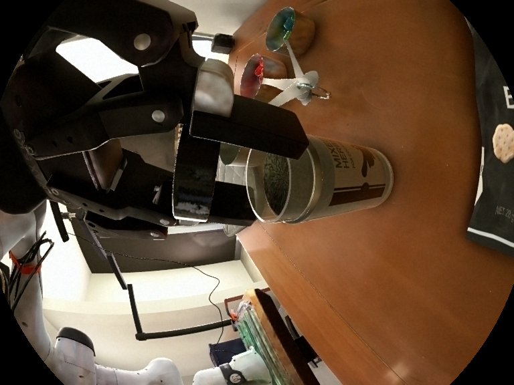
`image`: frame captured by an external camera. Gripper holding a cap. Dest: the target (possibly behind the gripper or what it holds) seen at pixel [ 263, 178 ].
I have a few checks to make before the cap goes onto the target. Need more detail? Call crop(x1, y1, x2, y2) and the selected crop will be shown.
crop(120, 30, 340, 250)
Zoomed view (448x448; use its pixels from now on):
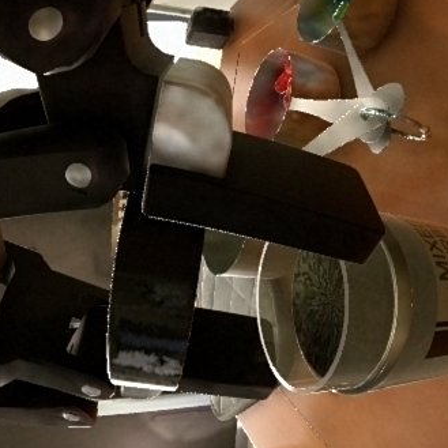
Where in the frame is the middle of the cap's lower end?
[186, 277]
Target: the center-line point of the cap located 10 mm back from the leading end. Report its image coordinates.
[136, 270]
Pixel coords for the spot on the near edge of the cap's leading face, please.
[200, 268]
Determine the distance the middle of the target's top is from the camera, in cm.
8.2 cm
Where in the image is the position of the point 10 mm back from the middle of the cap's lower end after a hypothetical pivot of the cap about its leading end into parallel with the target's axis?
[136, 277]
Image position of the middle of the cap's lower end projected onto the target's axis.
[189, 303]
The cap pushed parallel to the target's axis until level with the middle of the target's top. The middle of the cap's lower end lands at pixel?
[287, 277]
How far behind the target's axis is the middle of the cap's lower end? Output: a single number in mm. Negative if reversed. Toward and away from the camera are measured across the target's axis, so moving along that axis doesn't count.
+2
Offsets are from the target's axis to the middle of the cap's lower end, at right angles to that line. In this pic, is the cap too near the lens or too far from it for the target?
Too far
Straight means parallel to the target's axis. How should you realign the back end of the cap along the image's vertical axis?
Tilt it down
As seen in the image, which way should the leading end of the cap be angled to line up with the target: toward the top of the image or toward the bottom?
top
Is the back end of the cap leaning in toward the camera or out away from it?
away
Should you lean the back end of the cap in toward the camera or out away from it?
toward
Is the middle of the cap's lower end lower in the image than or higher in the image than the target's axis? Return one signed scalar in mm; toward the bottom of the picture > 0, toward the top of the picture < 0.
-5
